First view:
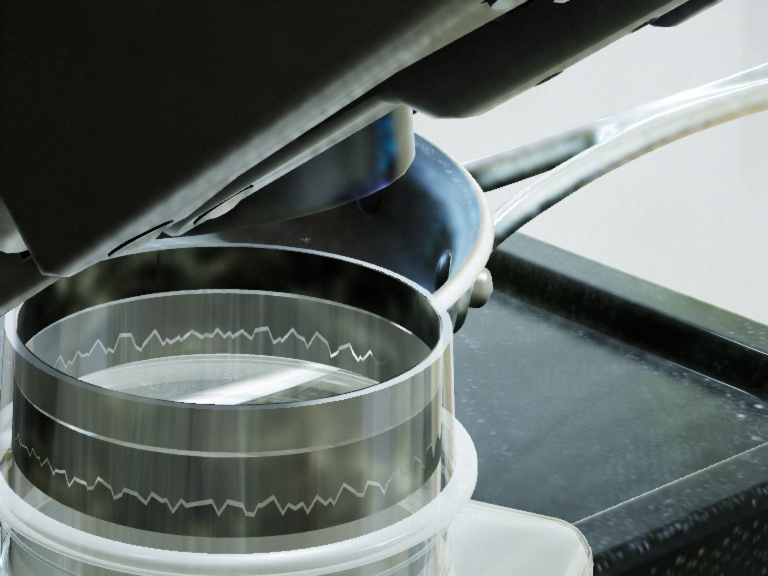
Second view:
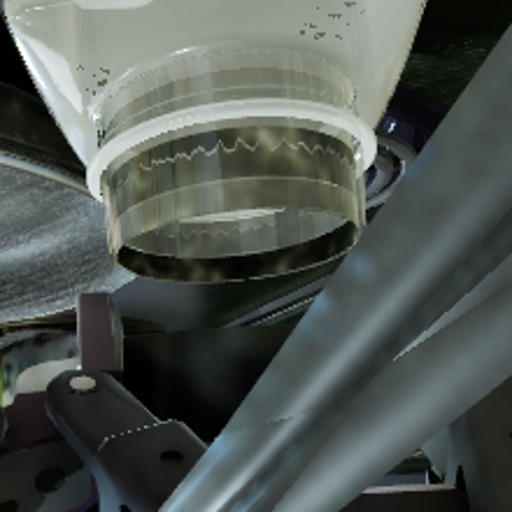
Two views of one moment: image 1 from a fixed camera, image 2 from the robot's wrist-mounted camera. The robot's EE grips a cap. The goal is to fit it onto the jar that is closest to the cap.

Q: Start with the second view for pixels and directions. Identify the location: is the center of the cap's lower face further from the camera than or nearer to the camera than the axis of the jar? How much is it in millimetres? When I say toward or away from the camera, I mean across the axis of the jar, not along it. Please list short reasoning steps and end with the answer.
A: The second view: leading end at (243, 335), jar at (234, 250)
The first view: leading end at (161, 174), jar at (230, 317)
Let g be the gap along the axis, d the offset away from the second view's camera, and s the offset to the right in the second view
s ≈ 0.2 mm
In the second view it looks 17.0 mm out along the axis: 0.96 g + 0.28 d = 17.0
In the first view it looks -7.7 mm across the axis (right is positive): -0.92 d - 0.38 s = -7.7
Solving: g = 15.3 mm, d = 8.3 mm
=> Further, 8.3 mm
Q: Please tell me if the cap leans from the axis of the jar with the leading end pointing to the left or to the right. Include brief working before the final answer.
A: Leading end at (243, 335)
10 mm back along its center line: (246, 385)
If it were straight, that would be at (248, 385)
The difference has a component of 1.6 px to the left
At about 5.14 px/mm, that's 1.6 / 5.14 = 0.3 mm
Its tail end leans asin(0.3 / 10) = 2° that way, so its leading end points to the right
=> Right
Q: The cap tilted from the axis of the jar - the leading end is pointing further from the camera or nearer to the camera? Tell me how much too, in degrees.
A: Nearer, 7°
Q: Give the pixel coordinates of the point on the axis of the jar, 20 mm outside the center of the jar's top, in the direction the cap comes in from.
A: (243, 352)
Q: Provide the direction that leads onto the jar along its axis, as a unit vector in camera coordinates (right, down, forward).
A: [-0.05, -0.98, 0.20]
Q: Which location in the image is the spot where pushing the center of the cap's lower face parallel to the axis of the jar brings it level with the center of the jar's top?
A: (237, 261)
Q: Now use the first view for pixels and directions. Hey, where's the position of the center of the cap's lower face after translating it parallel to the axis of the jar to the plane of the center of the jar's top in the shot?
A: (160, 306)
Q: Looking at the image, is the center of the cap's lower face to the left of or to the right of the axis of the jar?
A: Left
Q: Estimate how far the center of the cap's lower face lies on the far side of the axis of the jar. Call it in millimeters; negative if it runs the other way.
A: 3.1
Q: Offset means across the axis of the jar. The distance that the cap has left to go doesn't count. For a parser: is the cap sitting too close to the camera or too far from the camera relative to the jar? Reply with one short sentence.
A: It is too far from the camera.
